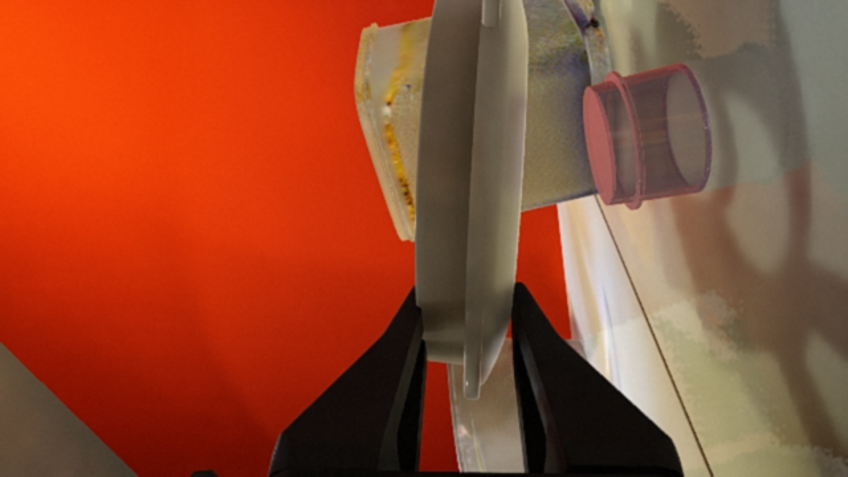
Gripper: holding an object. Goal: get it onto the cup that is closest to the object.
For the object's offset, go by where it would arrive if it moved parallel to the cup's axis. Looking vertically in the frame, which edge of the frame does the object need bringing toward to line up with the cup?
The top edge

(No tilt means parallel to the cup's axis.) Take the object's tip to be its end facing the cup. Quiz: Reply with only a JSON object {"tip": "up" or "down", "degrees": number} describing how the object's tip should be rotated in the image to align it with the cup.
{"tip": "up", "degrees": 14}

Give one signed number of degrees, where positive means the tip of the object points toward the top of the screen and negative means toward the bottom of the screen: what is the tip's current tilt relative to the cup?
-14

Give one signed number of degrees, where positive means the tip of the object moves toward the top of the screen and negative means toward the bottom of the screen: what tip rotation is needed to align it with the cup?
14
